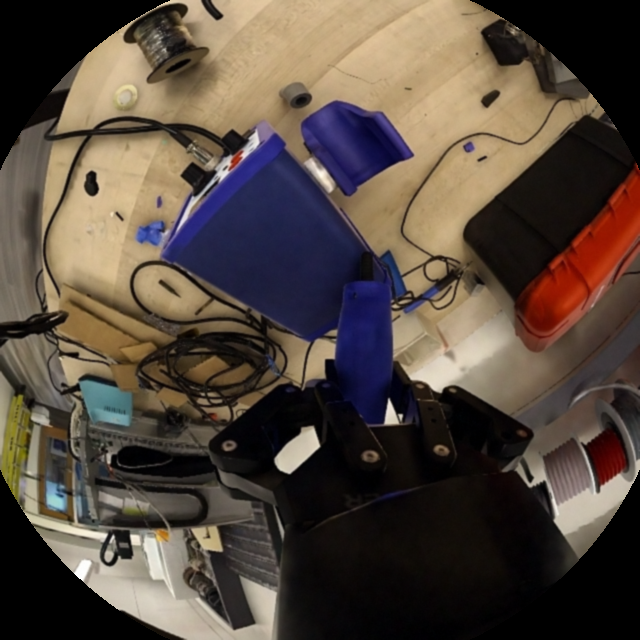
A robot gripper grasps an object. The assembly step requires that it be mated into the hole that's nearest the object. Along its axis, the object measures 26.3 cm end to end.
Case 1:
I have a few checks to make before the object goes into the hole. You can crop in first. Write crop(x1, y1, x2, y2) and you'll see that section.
crop(180, 20, 490, 330)
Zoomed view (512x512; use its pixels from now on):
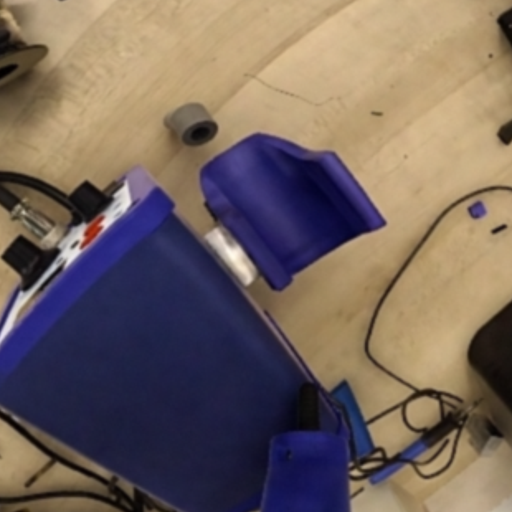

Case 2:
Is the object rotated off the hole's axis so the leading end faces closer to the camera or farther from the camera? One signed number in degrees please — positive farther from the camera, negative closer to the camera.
21

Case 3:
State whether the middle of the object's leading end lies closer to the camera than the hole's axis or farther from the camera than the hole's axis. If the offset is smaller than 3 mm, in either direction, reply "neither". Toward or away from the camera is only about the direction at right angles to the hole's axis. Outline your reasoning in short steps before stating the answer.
Leading end at (308, 383), hole at (200, 133)
Gap along the axis ≈ 133.1 mm
Pushed straight in, it lands at (187, 146)
Its miss has a component of 5.4 px farther from the camera
Scale that way ≈ 1.23 px/mm
Offset = 5.4 / 1.23 = 4.4 mm
Answer: farther

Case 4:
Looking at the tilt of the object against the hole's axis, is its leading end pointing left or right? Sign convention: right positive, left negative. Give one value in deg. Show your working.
Leading end at (308, 383)
30 mm back along its center line: (307, 455)
If it were straight, that would be at (336, 451)
The difference has a component of 26.8 px left
At about 2.45 px/mm, that's 26.8 / 2.45 = 10.9 mm
Its tail end leans asin(10.9 / 30) = 21° that way, so its leading end points right
Answer: 21
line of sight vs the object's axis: 69 degrees
